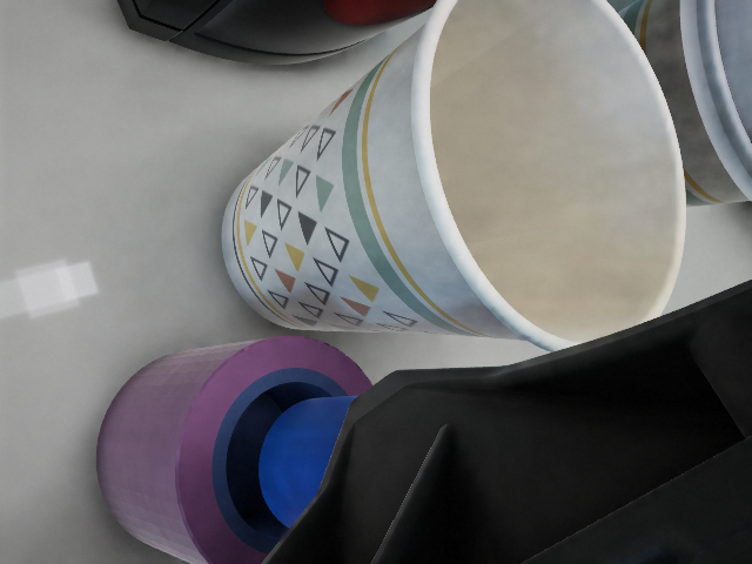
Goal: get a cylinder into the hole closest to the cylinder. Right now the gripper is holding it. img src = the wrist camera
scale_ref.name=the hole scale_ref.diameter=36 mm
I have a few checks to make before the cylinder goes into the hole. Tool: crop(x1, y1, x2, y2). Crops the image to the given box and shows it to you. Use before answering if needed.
crop(60, 234, 390, 564)
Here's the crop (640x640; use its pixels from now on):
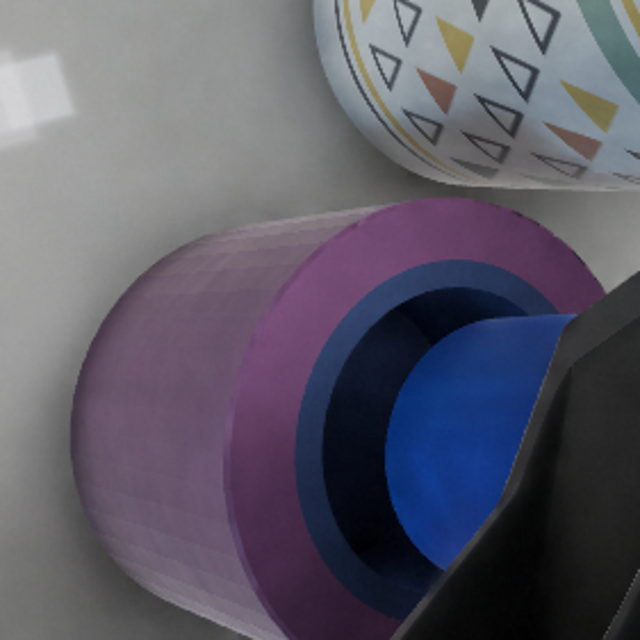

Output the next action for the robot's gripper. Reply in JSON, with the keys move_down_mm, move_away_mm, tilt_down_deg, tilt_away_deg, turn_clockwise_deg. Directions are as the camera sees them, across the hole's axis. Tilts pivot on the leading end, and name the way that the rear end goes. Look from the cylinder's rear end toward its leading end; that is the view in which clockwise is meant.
{"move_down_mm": -0.5, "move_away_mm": -1.6, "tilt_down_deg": 0, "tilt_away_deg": 3, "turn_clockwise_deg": 0}

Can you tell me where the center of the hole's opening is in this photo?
[457, 437]

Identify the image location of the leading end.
[499, 447]

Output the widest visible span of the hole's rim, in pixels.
309

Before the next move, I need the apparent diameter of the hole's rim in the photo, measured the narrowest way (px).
251

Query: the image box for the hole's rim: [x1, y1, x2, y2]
[323, 287, 575, 594]

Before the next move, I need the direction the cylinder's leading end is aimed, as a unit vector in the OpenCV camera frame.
[-0.56, 0.15, 0.81]

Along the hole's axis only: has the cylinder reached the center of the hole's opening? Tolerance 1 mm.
No

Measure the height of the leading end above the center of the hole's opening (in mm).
7.1

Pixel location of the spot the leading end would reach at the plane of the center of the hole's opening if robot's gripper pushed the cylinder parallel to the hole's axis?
[467, 443]
